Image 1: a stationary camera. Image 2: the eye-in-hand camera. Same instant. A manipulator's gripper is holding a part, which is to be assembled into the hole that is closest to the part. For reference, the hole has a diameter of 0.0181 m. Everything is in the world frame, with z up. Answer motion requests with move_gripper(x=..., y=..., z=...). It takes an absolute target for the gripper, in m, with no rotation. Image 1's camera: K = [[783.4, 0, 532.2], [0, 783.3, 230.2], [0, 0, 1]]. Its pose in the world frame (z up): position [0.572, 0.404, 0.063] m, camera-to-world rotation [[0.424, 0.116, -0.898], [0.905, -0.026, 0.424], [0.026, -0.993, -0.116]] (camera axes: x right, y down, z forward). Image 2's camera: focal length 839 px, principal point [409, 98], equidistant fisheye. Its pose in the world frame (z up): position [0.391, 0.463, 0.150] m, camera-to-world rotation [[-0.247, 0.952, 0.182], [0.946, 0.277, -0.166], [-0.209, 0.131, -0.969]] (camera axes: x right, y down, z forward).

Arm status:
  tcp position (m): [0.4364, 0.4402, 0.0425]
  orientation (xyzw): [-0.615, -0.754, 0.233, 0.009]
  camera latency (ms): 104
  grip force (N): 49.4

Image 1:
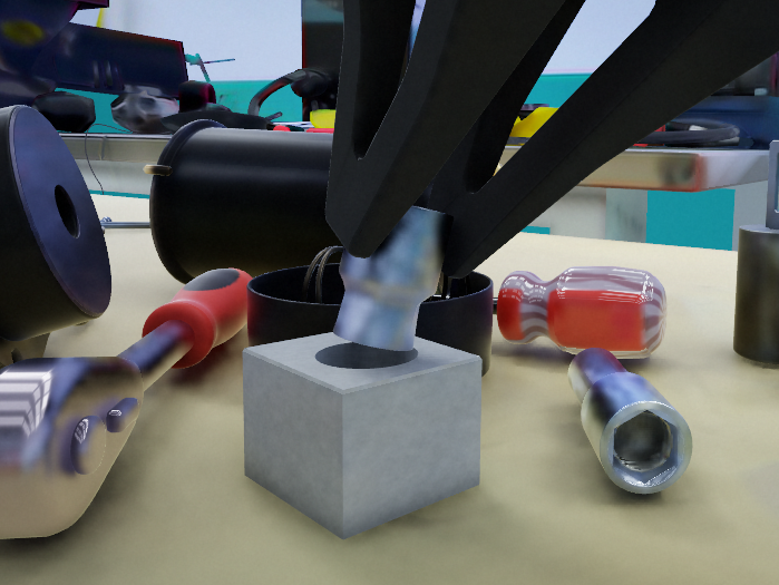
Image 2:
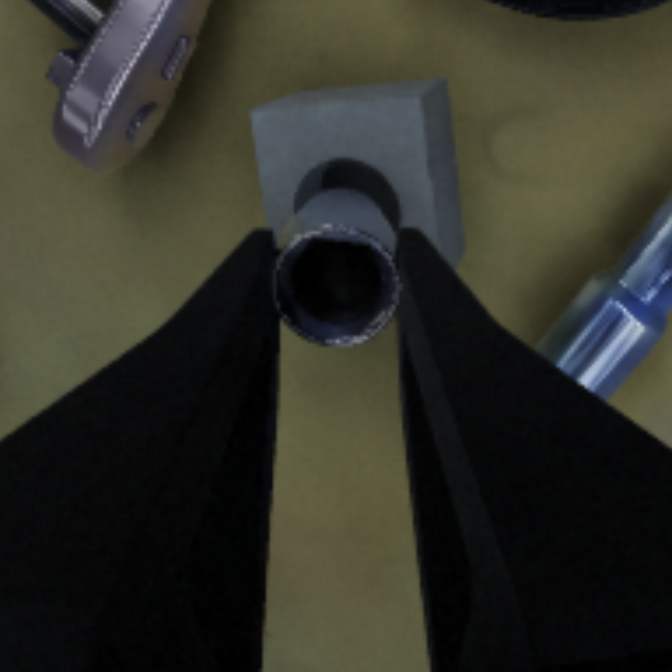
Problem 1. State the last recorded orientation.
[-0.615, -0.754, 0.233, 0.009]
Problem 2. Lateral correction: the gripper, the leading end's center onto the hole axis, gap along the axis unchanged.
move_gripper(x=0.4343, y=0.4397, z=0.0425)
